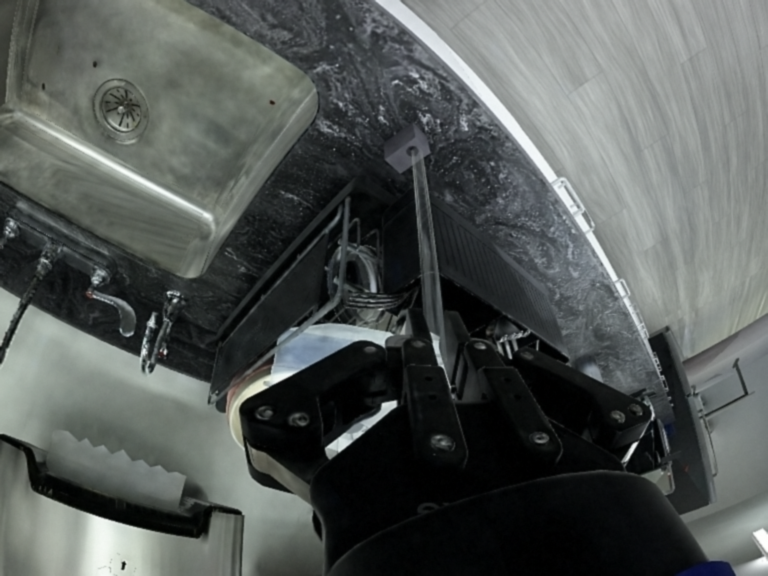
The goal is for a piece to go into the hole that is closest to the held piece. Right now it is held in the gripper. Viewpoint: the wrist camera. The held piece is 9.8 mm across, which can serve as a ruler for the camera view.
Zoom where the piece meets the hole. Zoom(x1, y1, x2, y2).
zoom(360, 100, 460, 200)
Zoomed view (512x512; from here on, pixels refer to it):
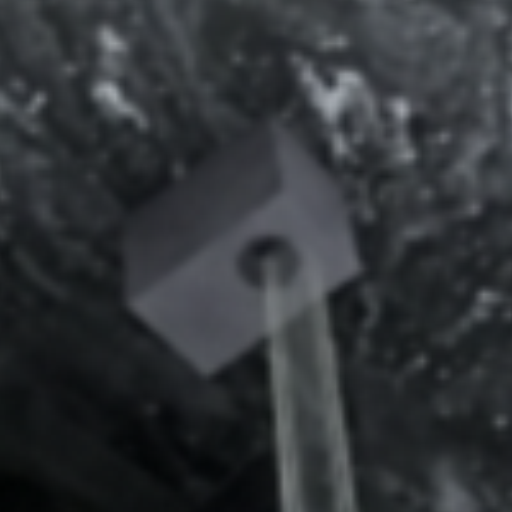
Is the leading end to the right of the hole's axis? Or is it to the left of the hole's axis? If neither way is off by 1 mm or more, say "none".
Right
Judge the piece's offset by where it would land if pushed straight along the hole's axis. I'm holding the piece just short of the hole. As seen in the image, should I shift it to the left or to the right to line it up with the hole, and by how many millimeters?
To the left, 4 mm
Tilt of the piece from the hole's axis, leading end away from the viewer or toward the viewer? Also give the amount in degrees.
5° away
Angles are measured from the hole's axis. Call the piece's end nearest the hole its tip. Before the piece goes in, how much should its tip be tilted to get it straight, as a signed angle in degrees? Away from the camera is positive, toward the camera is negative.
-5°
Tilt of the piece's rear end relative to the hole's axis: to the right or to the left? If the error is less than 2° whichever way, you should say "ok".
ok
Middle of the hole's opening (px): (268,263)
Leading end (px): (291,266)
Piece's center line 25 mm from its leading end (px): (299,331)
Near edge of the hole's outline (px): (263,236)
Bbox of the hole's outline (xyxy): [236, 236, 300, 289]
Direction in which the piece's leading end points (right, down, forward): [0.03, -0.75, 0.66]
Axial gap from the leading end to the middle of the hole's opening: 2 mm
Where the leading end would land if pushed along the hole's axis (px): (290,259)
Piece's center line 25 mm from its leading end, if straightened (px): (303,342)
